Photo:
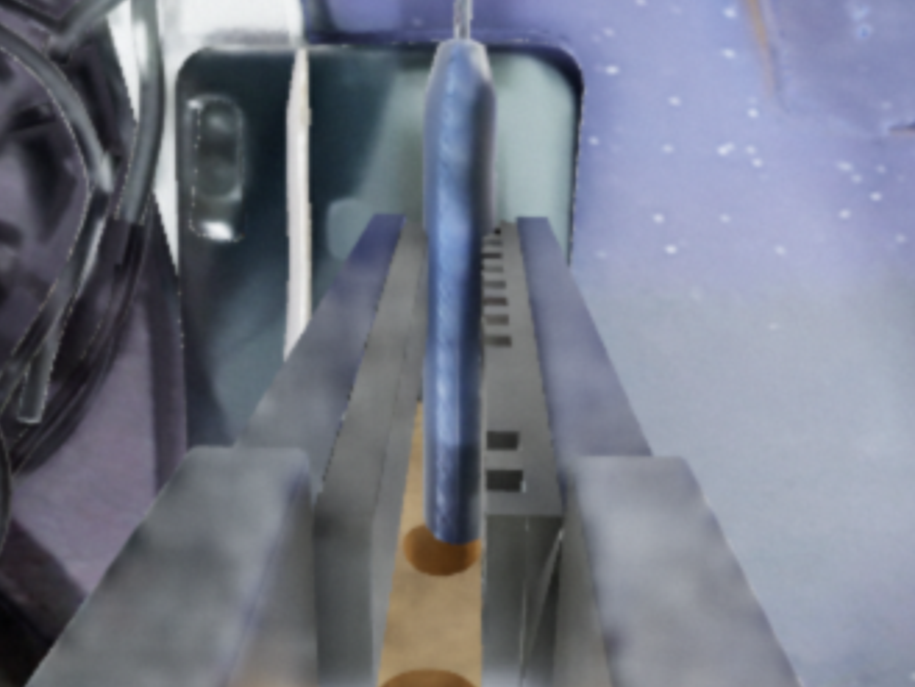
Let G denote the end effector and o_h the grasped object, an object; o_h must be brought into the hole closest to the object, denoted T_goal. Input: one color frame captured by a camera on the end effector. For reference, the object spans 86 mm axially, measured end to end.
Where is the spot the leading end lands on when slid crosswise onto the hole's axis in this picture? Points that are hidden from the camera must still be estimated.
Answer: (443, 503)
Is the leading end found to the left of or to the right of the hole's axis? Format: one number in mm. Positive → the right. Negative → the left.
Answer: +1.8
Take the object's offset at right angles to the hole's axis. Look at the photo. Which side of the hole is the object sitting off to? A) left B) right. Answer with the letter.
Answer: B
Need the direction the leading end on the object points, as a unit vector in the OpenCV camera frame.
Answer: [-0.01, 0.99, 0.17]
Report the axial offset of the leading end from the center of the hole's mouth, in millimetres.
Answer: 5.6 mm
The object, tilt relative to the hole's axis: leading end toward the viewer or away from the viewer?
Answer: Away
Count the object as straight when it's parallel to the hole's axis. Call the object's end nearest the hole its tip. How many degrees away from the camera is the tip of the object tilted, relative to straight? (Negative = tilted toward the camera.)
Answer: 4°
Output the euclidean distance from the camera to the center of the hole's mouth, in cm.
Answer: 10.8 cm
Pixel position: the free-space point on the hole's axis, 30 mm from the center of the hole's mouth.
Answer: (445, 307)
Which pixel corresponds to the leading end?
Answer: (458, 520)
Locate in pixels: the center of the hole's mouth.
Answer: (442, 547)
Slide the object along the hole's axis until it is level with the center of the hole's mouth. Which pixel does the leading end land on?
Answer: (457, 566)
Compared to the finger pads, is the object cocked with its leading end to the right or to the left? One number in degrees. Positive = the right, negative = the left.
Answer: +1
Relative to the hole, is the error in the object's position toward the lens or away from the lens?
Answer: Toward the lens
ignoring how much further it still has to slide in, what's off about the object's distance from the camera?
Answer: it's too close
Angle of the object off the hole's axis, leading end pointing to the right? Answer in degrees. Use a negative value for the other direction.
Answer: 0
